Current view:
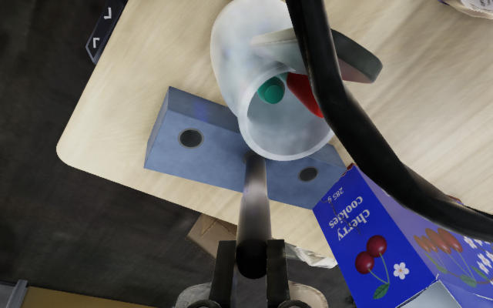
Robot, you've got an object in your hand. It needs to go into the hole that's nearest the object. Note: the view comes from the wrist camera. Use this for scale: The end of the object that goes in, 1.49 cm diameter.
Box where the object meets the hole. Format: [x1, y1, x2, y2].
[200, 120, 320, 240]
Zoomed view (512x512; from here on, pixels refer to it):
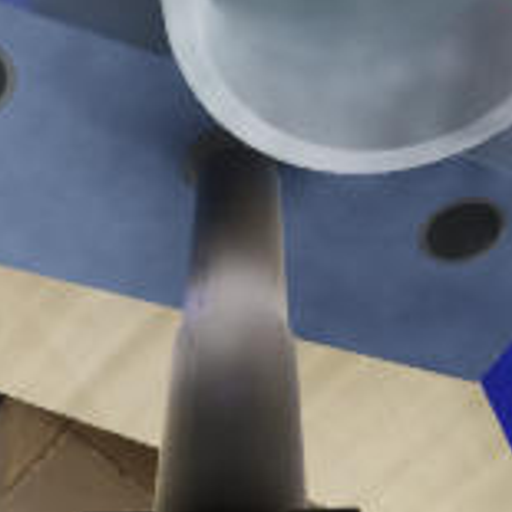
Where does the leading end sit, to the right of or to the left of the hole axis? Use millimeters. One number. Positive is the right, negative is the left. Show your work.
Leading end at (238, 181), hole at (233, 161)
Gap along the axis ≈ 5.5 mm
Pushed straight in, it lands at (233, 162)
Its miss has a component of 0.4 px to the left
Scale that way ≈ 5.46 px/mm
Offset = 0.4 / 5.46 = 0.1 mm
Answer: -0.1
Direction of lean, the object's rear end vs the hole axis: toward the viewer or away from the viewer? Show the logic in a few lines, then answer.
Leading end at (238, 181)
50 mm back along its center line: (235, 306)
If it were straight, that would be at (294, 396)
The difference has a component of 81.1 px toward the viewer
At about 4.39 px/mm, that's 81.1 / 4.39 = 18.5 mm
Its rear end leans asin(18.5 / 50) = 22° that way, so its leading end points away from the viewer
Answer: Toward
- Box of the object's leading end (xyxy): [196, 143, 279, 219]
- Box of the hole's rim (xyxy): [191, 128, 274, 193]
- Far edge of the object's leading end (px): (246, 219)
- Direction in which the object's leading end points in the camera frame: [0.04, -0.34, 0.94]
